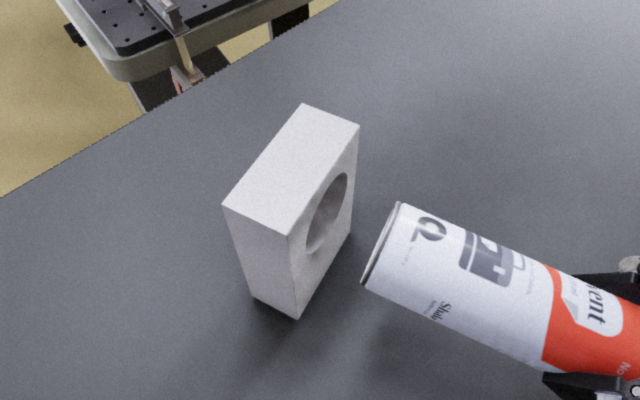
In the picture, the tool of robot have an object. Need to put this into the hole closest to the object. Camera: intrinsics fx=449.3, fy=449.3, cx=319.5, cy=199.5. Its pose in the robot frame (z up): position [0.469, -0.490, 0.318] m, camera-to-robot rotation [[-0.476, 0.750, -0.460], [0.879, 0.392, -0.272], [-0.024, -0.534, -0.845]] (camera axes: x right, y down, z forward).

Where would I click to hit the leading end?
(378, 242)
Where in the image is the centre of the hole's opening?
(327, 213)
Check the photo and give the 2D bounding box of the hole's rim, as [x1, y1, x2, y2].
[305, 172, 347, 253]
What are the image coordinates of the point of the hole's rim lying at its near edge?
(316, 208)
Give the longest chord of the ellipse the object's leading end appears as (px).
92 px
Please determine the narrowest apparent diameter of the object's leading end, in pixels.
3 px
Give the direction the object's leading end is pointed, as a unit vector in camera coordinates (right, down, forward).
[-0.90, -0.41, 0.13]
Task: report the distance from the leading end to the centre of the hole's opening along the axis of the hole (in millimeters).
36 mm
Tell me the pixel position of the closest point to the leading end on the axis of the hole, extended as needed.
(382, 238)
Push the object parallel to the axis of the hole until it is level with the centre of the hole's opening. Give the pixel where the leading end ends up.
(320, 216)
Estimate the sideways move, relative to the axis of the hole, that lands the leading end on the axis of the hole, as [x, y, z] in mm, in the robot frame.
[-8.2, 0.0, -9.3]
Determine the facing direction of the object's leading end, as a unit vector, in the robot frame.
[0.07, -0.99, 0.13]
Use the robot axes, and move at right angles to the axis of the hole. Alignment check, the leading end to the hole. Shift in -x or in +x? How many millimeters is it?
-x, 8 mm
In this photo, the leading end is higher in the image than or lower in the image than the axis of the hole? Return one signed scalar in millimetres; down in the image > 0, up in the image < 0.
3
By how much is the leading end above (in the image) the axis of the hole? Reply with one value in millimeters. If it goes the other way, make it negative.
-3
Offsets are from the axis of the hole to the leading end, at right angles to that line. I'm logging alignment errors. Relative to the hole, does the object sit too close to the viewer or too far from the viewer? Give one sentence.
It sits too close to the viewer.
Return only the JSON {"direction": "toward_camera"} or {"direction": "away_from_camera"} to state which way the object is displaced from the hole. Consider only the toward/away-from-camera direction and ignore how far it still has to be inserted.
{"direction": "toward_camera"}
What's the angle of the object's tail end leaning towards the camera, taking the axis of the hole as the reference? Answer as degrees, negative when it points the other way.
-8.4
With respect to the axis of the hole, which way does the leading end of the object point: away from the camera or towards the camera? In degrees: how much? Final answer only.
towards, 8.4°
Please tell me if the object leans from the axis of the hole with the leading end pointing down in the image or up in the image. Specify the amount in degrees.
down, 0.1°
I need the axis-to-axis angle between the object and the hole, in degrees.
8.4°
